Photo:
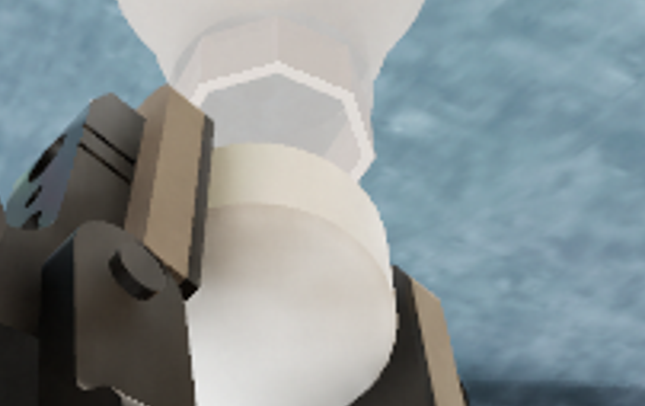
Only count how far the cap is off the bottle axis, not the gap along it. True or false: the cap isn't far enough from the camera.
False
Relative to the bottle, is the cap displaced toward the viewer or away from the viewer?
Away from the viewer
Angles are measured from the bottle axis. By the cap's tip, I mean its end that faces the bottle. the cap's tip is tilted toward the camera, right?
no
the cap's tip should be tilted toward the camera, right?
yes
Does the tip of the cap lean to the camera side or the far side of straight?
It leans to the far side, by 7°.
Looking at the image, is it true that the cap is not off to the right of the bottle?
Yes
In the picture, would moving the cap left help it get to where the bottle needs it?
No
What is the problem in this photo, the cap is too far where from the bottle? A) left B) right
A
